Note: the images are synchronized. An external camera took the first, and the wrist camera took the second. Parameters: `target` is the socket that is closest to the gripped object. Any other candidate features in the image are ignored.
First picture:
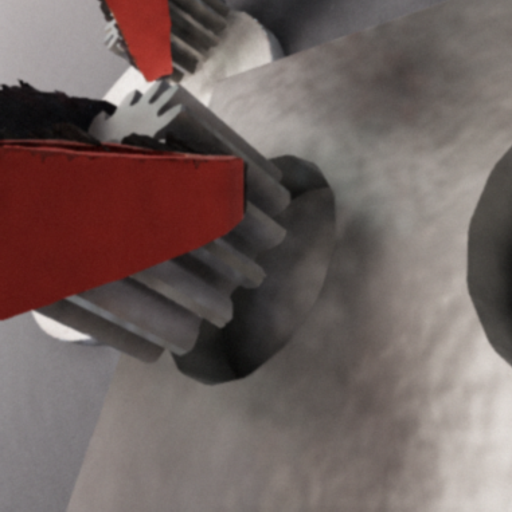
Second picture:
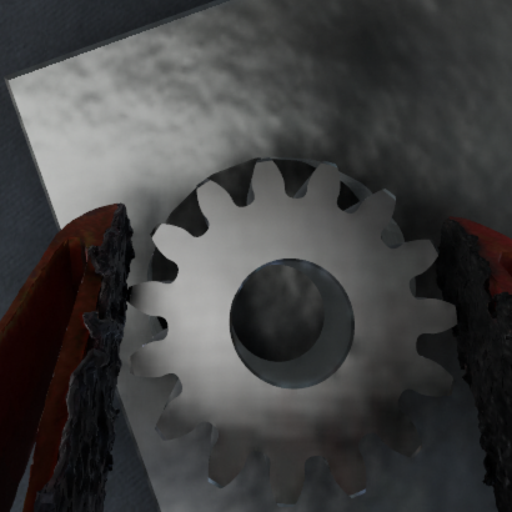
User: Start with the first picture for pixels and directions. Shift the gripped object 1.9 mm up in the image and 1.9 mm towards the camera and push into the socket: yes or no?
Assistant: No. Swing the gripped object's tail end 9 deg down in the image and 3 deg towards the camera, pivoting on its leading end. Then make that move, and push it straight in.
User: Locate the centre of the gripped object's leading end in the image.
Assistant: (203, 255)
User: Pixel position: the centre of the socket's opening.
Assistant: (244, 261)
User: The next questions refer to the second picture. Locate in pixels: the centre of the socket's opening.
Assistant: (281, 291)
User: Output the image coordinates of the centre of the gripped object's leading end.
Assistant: (277, 312)
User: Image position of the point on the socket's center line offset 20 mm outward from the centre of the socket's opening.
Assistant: (300, 316)
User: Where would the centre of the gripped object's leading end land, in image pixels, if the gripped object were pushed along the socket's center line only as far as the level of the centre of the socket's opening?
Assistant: (271, 303)
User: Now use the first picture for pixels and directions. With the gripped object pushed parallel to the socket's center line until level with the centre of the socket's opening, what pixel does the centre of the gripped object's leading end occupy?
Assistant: (234, 268)
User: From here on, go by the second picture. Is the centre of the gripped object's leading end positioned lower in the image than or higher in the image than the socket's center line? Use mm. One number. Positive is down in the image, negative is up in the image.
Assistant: 2.0
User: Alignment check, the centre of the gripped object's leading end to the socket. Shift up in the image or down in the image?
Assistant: Up
